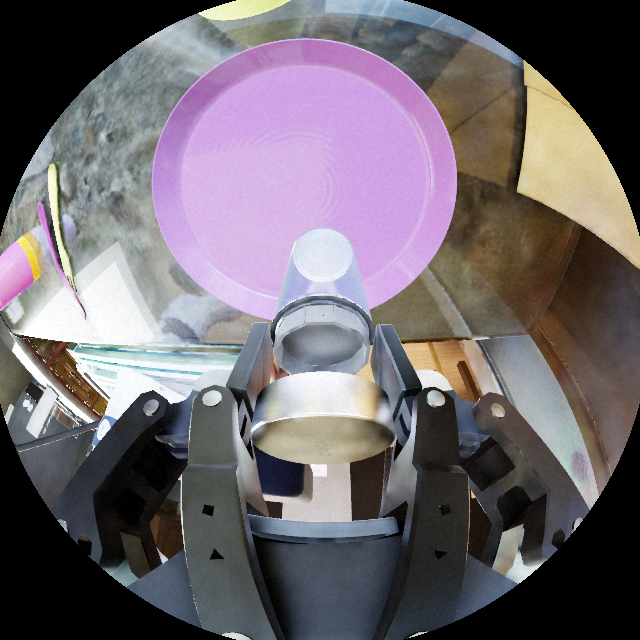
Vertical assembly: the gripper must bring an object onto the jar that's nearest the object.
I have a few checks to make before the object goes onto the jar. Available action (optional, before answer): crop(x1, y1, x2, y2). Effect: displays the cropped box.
crop(210, 290, 410, 490)
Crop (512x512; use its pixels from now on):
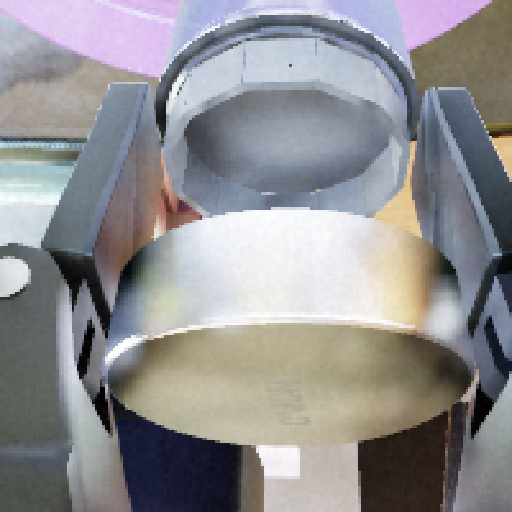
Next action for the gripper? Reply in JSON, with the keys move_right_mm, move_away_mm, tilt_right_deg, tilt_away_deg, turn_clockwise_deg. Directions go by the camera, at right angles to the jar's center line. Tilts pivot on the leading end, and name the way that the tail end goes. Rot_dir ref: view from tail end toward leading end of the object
{"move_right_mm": -0.4, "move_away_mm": -0.7, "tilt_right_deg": 0, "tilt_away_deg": 3, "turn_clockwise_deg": 0}
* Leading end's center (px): (288, 311)
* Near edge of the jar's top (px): (287, 79)
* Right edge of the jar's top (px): (409, 171)
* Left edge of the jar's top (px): (164, 170)
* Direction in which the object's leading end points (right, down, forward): [0.01, -0.62, 0.78]
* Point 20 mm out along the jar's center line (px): (286, 291)
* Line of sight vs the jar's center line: 51 deg
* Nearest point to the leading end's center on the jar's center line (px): (285, 309)
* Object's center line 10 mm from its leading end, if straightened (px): (288, 384)
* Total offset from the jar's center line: 0.8 mm
